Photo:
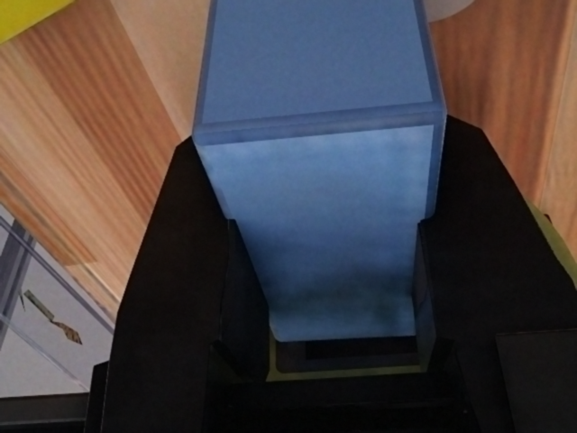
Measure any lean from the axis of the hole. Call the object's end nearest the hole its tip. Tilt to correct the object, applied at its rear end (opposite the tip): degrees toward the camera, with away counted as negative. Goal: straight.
-4°
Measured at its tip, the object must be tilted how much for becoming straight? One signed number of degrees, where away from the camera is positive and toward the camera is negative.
-4°
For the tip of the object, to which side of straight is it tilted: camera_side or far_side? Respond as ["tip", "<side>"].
["tip", "far_side"]
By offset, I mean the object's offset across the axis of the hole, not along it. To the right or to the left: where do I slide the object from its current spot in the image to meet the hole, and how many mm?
To the right, 2.5 mm
